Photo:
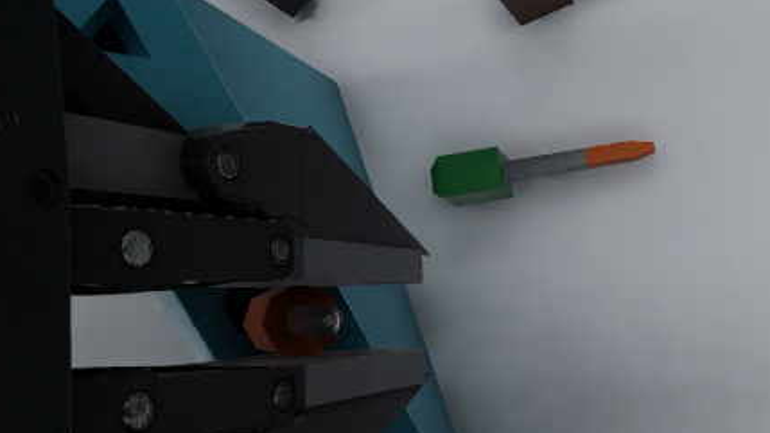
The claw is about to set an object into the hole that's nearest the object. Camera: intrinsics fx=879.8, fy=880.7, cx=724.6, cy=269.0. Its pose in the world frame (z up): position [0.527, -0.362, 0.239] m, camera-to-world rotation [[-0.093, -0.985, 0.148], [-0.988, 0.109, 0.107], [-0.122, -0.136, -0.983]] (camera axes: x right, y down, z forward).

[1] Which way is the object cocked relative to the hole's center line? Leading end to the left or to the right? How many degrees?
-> 0°
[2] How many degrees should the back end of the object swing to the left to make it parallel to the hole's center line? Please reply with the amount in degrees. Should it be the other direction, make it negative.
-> 0
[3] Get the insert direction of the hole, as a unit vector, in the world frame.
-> [0.13, 0.69, -0.72]
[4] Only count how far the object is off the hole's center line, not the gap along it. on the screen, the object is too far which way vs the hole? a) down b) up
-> a
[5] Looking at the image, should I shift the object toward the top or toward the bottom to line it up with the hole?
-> Shift it toward the top of the image.
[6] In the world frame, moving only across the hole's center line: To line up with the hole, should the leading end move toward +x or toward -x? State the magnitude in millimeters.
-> +x, 3.8 mm
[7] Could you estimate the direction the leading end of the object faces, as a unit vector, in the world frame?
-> [0.13, 0.69, -0.71]
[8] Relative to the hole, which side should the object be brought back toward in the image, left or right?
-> Left
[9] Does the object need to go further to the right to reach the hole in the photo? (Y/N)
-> N
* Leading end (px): (281, 320)
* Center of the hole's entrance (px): (268, 300)
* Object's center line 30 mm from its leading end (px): (319, 320)
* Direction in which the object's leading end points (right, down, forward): [-0.61, 0.05, 0.79]
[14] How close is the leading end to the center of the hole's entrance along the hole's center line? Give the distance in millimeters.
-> Hard to tell from nearly end-on: about 0 to 4 mm. A look from the side would settle it.
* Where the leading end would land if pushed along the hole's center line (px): (279, 320)
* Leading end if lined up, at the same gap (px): (269, 300)
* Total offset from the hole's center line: 4.4 mm
